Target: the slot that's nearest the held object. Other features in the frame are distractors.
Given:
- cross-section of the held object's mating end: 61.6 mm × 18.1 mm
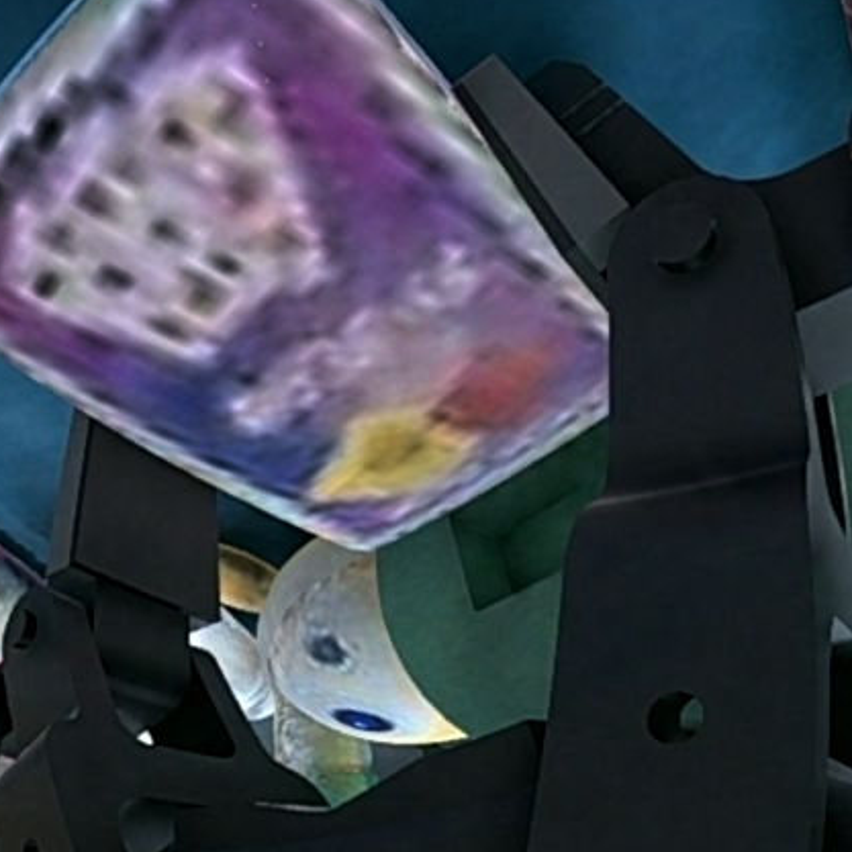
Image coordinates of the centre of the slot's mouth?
(607, 479)
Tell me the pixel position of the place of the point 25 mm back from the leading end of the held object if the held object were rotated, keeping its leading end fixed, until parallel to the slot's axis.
(411, 374)
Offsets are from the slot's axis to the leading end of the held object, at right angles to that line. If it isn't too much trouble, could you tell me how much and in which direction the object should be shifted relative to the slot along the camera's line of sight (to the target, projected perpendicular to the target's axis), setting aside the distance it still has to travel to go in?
10 mm toward the camera
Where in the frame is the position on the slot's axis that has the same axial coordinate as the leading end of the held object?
(555, 441)
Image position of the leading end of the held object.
(498, 437)
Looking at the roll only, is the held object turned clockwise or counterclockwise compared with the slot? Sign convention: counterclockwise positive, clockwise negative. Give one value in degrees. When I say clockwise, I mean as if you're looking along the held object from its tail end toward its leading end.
1
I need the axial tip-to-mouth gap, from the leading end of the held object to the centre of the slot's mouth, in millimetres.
21
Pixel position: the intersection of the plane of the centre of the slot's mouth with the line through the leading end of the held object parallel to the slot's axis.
(554, 475)
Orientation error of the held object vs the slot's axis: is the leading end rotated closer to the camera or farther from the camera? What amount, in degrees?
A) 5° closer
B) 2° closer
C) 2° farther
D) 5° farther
C
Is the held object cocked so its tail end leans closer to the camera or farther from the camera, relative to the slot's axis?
Closer
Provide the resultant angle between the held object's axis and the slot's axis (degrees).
2
